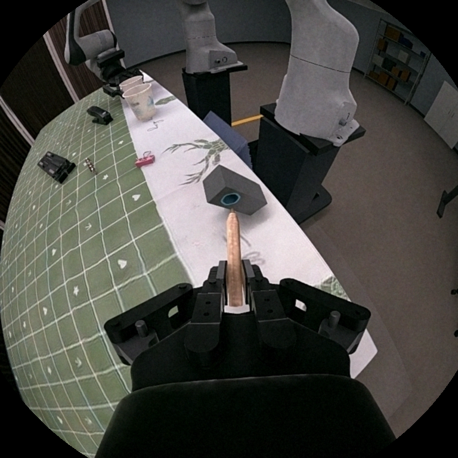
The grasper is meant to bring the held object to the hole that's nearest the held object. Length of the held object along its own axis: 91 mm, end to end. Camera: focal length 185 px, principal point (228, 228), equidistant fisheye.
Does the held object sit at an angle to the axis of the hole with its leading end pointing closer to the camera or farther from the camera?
closer
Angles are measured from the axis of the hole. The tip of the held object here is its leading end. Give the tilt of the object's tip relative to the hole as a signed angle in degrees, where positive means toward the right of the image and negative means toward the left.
+13°
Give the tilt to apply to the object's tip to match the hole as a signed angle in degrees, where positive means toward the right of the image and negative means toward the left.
-13°
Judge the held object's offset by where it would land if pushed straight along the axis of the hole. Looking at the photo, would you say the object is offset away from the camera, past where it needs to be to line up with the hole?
No
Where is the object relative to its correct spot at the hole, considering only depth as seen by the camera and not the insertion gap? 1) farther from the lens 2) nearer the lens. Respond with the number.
2
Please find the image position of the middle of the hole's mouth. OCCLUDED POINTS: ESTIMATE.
(230, 199)
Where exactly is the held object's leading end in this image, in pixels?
(232, 209)
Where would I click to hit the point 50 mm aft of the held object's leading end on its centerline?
(234, 260)
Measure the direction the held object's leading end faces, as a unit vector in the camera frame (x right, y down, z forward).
[-0.03, -0.95, 0.32]
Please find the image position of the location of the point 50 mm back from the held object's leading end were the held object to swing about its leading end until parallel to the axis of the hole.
(246, 257)
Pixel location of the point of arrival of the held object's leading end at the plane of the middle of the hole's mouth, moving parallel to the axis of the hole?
(227, 193)
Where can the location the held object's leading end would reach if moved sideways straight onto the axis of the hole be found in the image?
(235, 214)
